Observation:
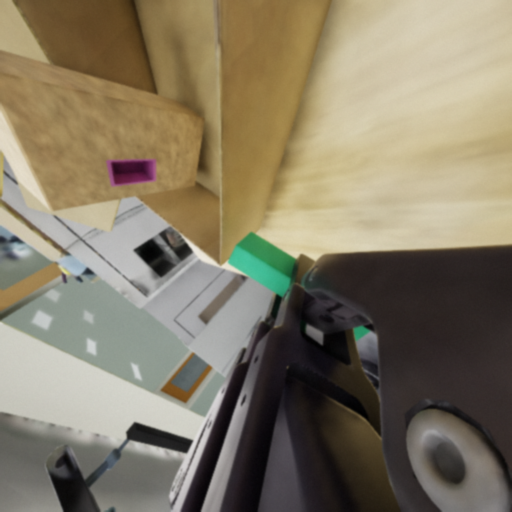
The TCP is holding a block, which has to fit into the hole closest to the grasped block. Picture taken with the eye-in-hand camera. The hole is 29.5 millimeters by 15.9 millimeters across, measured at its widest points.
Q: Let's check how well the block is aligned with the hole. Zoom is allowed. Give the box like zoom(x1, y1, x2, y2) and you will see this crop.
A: zoom(30, 70, 330, 370)
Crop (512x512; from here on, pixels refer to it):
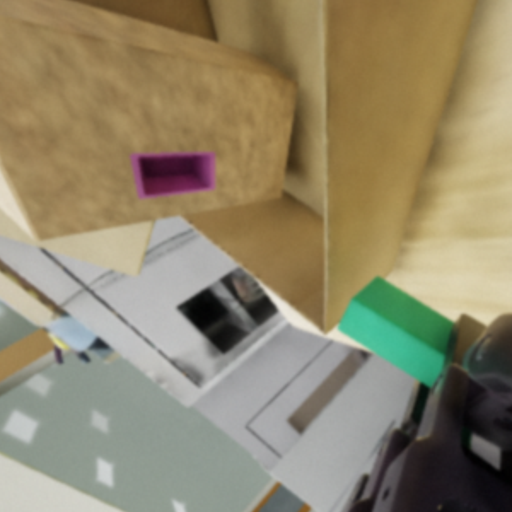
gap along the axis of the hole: 99.4 mm

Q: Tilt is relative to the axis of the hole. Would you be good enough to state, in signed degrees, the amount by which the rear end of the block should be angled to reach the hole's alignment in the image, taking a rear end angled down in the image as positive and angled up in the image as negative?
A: +6°
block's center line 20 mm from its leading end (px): [402, 327]
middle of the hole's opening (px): [178, 174]
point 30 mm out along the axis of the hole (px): [226, 211]
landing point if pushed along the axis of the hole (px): [185, 167]
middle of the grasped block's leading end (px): [358, 300]

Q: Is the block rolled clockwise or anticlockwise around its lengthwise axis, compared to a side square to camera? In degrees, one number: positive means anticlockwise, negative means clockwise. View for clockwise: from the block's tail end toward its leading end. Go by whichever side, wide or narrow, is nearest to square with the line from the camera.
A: 29

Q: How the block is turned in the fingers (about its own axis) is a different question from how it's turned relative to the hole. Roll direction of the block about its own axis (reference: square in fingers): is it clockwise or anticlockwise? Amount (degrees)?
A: 3° clockwise
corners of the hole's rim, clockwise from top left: [137, 156], [210, 154], [210, 187], [144, 195]
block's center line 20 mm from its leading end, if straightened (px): [398, 331]

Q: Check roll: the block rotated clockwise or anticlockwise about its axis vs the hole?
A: clockwise

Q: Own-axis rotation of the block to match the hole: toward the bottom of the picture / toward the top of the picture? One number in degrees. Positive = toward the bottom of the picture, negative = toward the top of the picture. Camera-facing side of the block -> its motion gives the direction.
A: 11

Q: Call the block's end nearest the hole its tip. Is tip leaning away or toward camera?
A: toward
